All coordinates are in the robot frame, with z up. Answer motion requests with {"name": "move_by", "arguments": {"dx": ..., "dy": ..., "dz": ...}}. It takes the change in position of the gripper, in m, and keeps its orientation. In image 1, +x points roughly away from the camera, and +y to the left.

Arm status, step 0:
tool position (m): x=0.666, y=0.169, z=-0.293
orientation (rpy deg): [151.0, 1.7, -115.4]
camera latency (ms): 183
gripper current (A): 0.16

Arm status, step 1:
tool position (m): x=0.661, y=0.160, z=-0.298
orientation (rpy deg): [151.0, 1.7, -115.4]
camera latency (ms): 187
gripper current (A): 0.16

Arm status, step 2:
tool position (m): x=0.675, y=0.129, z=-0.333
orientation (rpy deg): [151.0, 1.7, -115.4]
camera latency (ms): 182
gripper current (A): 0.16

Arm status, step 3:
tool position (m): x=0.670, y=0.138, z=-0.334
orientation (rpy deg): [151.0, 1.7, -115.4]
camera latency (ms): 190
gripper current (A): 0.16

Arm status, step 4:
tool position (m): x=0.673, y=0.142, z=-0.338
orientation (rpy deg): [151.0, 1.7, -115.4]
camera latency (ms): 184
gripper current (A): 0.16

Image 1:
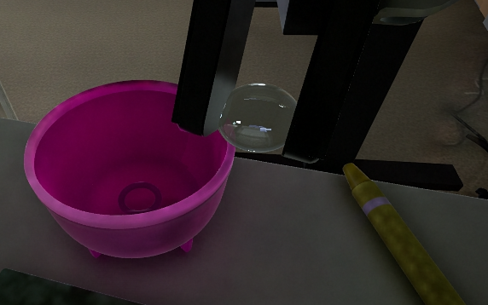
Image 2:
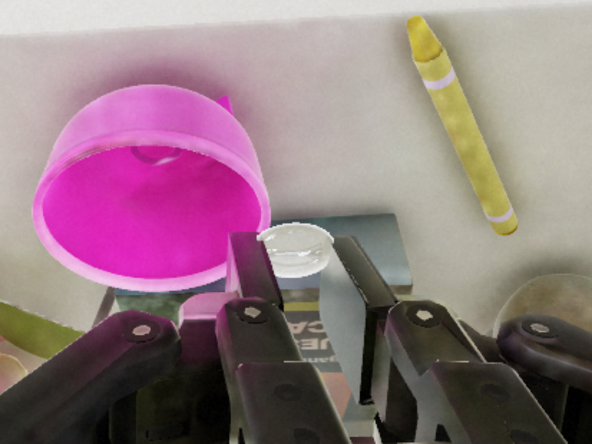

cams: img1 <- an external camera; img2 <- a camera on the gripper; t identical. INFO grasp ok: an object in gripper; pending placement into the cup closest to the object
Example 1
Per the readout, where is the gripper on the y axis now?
0.142
